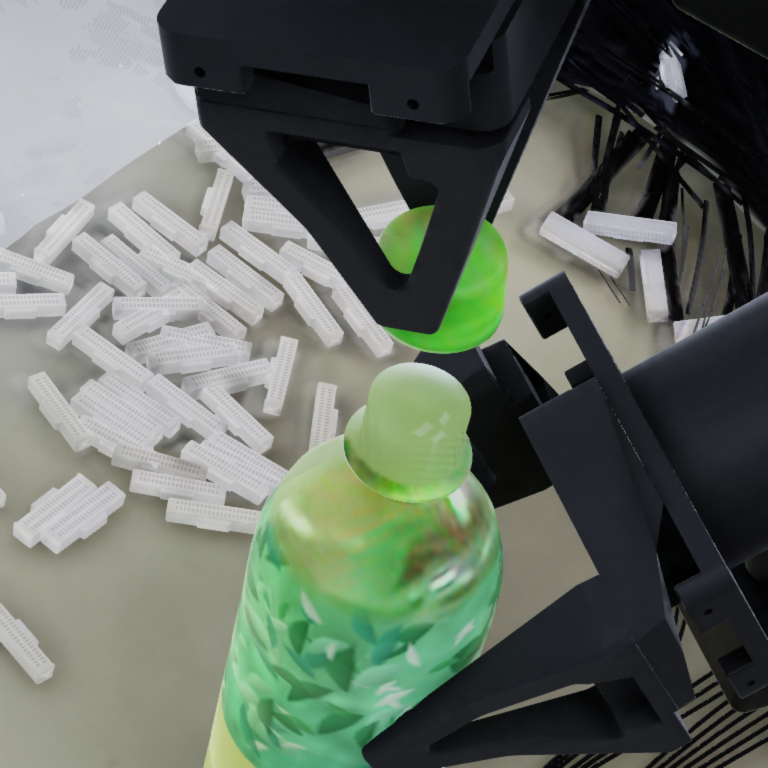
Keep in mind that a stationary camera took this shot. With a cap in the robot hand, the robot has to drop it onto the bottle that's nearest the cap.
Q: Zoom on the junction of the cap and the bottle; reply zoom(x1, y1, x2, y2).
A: zoom(300, 230, 560, 490)
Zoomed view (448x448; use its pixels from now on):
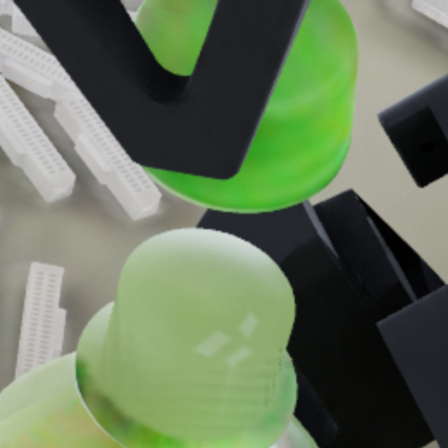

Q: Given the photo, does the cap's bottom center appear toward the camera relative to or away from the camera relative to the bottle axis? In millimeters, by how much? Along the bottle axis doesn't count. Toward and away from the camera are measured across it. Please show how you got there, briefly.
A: Bottom at [236, 133], bottle at [207, 296]
Gap along the axis ≈ 24.4 mm
Pushed straight on, it lands at [201, 253]
Its miss has a component of 39.2 px away from the camera
Scale that way ≈ 5.45 px/mm
Offset = 39.2 / 5.45 = 7.2 mm
=> away, 7.2 mm

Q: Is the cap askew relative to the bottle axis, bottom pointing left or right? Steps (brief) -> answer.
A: Bottom at [236, 133]
10 mm back along its center line: [243, 79]
If it were straight, that would be at [251, 82]
The difference has a component of 8.5 px left
At about 7.64 px/mm, that's 8.5 / 7.64 = 1.1 mm
Its top leans asin(1.1 / 10) = 6° that way, so its bottom points right
=> right
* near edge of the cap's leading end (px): [213, 211]
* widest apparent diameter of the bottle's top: 179 px
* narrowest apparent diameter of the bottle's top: 132 px
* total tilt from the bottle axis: 6°
